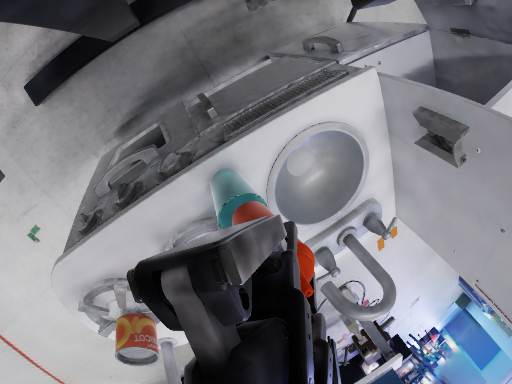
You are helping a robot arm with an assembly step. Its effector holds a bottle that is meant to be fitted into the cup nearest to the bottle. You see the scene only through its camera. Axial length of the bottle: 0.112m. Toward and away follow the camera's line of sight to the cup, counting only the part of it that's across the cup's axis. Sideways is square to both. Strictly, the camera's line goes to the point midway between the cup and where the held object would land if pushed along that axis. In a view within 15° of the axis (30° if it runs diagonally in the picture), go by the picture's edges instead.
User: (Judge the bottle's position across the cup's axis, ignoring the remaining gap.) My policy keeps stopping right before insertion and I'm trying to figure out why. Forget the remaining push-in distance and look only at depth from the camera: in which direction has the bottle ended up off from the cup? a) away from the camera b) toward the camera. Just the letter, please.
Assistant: b
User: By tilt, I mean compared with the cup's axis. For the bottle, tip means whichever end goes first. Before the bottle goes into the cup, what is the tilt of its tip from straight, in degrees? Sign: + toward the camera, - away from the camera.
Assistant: -15°
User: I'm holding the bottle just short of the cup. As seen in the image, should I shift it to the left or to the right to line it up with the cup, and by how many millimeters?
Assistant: To the left, 4.5 mm
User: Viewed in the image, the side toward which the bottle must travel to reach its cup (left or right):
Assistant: Left
